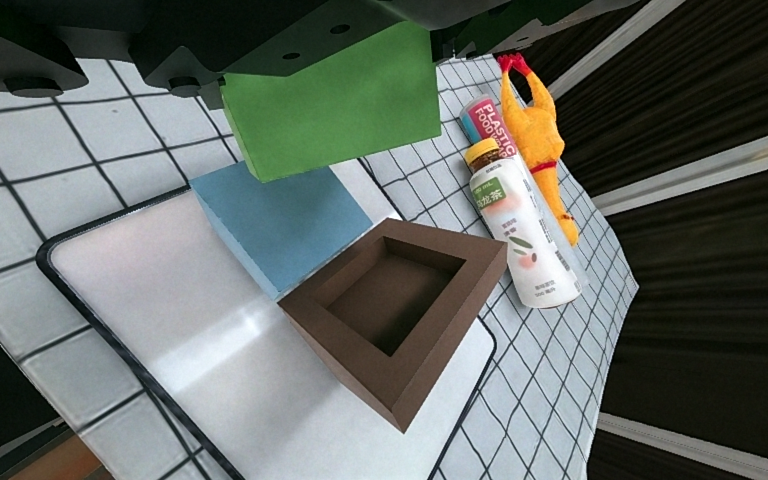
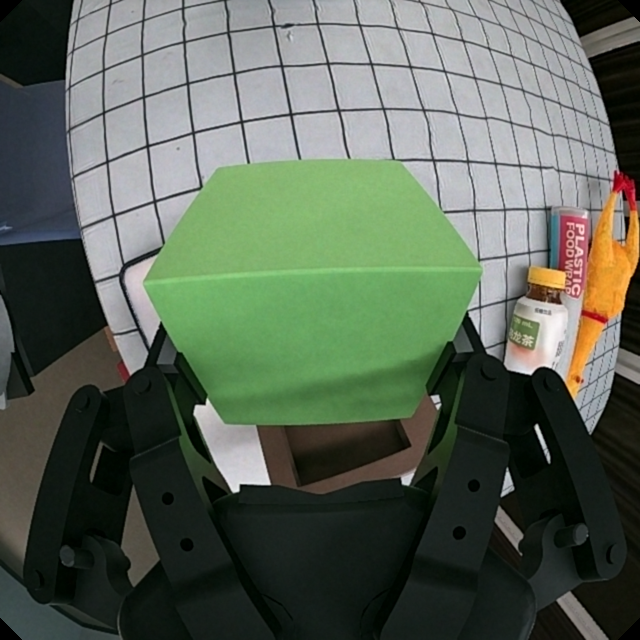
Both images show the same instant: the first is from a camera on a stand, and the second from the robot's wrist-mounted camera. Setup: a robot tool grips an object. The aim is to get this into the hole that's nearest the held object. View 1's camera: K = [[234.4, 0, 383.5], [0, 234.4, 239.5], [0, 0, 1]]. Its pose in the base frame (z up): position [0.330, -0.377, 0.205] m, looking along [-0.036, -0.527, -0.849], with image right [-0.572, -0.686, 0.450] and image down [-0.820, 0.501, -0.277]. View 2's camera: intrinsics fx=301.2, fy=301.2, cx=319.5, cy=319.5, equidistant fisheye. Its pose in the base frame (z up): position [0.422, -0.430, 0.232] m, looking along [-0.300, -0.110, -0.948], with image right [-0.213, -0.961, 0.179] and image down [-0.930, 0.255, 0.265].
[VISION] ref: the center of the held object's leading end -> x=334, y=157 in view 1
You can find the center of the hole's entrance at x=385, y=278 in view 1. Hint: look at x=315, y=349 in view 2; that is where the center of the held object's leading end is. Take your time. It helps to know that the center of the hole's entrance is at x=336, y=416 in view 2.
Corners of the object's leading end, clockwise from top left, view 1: x=251, y=174, x=366, y=144, x=443, y=135, x=262, y=186
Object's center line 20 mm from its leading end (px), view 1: x=320, y=110
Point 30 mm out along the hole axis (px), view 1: x=372, y=241
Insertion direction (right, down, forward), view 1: [0.25, 0.81, 0.53]
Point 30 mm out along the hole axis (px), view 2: x=332, y=399
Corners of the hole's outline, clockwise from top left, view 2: x=269, y=386, x=368, y=353, x=412, y=446, x=297, y=487
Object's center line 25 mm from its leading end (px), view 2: x=313, y=308
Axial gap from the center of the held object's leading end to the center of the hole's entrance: 80 mm
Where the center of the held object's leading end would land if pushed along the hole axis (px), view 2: x=331, y=412
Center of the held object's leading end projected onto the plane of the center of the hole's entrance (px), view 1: x=378, y=278
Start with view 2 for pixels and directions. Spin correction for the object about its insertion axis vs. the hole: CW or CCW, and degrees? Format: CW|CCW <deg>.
CCW 15
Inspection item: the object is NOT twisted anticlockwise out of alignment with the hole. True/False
True
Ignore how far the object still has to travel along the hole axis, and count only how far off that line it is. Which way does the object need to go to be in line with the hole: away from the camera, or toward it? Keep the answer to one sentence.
It needs to go toward the camera.
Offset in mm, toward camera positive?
-4 mm
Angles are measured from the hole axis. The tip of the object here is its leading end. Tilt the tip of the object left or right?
Right
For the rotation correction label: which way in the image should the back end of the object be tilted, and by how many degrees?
Left, 7°
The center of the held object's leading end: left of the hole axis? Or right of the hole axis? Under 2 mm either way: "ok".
Left
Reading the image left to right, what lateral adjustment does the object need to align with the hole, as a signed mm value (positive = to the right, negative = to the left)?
+3 mm
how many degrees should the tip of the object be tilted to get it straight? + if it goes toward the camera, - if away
-4°
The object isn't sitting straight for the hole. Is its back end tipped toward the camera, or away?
Away
